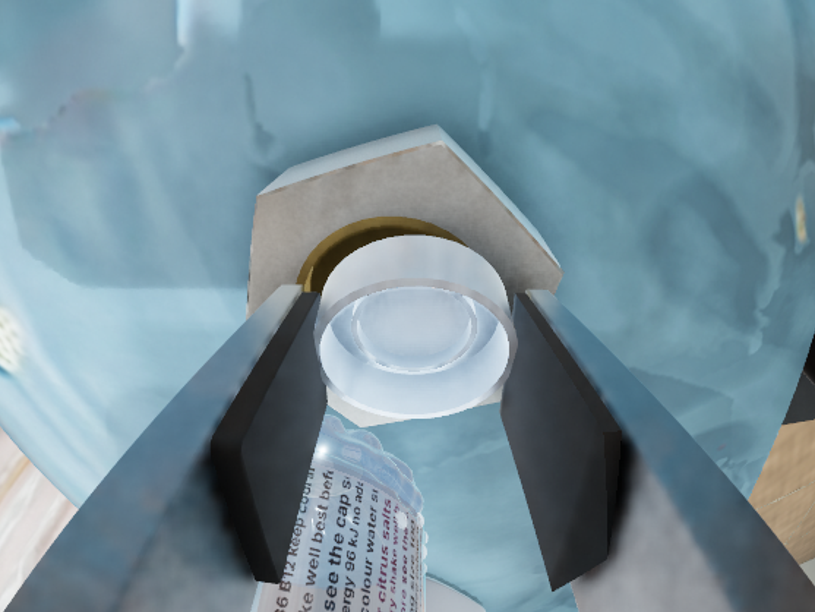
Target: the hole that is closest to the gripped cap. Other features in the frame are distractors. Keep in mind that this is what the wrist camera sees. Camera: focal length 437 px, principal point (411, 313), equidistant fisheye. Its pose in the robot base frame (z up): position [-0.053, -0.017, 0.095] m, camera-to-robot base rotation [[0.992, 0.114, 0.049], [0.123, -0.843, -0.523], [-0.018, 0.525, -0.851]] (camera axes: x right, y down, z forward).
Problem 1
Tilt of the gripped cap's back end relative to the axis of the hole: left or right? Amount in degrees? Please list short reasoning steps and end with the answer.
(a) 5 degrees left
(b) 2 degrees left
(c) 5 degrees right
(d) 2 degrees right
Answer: Leading end at (414, 311)
10 mm back along its center line: (414, 351)
If it were straight, that would be at (413, 343)
The difference has a component of 1.9 px right
At about 6.03 px/mm, that's 1.9 / 6.03 = 0.3 mm
Its back end leans asin(0.3 / 10) = 2° that way, so its leading end points left
Answer: d
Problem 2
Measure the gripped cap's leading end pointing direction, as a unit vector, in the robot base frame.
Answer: [-0.04, 0.18, -0.98]
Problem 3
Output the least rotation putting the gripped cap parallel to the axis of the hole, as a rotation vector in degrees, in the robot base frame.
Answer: [-10, -2, 0]
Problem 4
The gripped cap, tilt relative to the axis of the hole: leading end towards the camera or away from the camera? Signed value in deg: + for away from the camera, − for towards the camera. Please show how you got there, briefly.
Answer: If it were straight, the gripped cap would be seen about 31° from end-on
It's seen about 42° from end-on
Its back end leans 42 - 31 = 11° away from the camera, so its leading end points towards the camera
Answer: -11
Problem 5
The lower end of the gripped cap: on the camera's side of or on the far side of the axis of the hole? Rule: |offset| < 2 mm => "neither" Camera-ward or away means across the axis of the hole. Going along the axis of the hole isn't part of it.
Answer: Camera's side
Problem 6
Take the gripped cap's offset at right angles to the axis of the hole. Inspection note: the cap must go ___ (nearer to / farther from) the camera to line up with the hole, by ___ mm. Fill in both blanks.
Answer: Farther from, 3.8 mm
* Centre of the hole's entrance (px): (393, 312)
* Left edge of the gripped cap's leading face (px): (321, 307)
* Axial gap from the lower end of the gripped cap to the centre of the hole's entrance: 5.2 mm
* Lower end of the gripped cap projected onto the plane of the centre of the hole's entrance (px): (414, 297)
